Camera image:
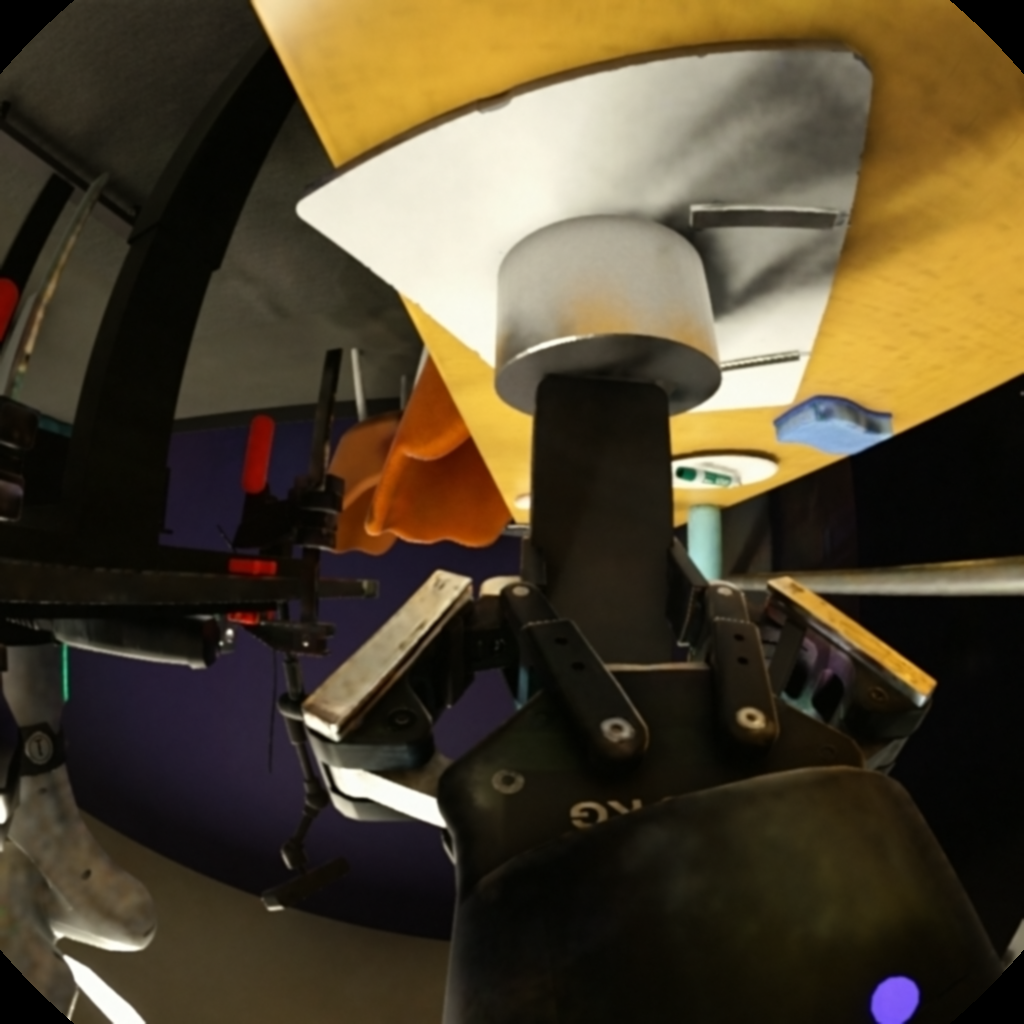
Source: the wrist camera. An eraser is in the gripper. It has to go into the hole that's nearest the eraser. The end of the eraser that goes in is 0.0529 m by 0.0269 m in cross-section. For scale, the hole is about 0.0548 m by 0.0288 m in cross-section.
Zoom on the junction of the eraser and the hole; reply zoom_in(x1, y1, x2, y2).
zoom_in(430, 260, 840, 670)
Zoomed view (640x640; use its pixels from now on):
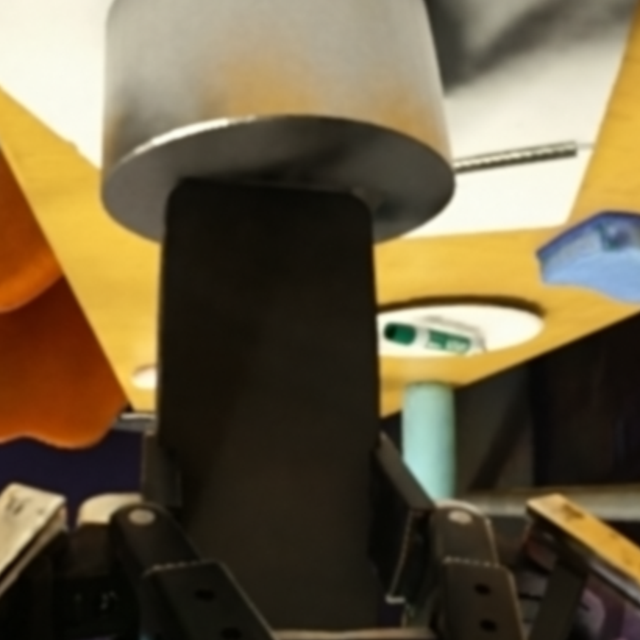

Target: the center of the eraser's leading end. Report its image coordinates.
(261, 205)

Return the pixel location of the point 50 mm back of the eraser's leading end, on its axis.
(263, 395)

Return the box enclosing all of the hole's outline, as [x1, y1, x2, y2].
[172, 176, 394, 228]

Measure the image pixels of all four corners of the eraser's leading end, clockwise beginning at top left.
(176, 177), (361, 191), (333, 231), (169, 220)

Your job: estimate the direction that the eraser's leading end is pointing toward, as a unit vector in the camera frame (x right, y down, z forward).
[0.04, -0.98, 0.17]

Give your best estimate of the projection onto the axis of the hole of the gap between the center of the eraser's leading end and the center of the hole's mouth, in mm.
2 mm

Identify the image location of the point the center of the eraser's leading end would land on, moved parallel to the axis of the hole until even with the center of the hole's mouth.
(261, 198)

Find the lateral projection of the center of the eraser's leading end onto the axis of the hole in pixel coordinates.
(279, 211)

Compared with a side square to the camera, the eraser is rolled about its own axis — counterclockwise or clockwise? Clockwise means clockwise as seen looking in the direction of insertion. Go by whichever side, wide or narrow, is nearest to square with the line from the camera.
Clockwise

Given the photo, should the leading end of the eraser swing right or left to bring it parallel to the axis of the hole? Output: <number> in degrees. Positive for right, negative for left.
-1

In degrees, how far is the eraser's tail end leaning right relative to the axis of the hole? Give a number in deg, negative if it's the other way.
-1

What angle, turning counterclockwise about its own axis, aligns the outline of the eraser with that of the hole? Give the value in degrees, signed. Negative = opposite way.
-1

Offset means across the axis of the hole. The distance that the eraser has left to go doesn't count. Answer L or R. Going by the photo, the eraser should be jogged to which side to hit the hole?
R

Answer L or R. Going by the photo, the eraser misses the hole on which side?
L

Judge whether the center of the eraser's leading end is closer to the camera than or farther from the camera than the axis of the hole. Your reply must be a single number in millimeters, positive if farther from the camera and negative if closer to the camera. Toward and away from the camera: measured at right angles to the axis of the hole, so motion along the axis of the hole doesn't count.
-4

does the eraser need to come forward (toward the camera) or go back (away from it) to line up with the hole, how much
back, 4 mm

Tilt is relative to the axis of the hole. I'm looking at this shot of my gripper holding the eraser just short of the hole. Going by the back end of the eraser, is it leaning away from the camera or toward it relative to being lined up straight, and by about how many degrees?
Toward the camera, 2°

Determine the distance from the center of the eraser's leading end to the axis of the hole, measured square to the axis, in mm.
6 mm
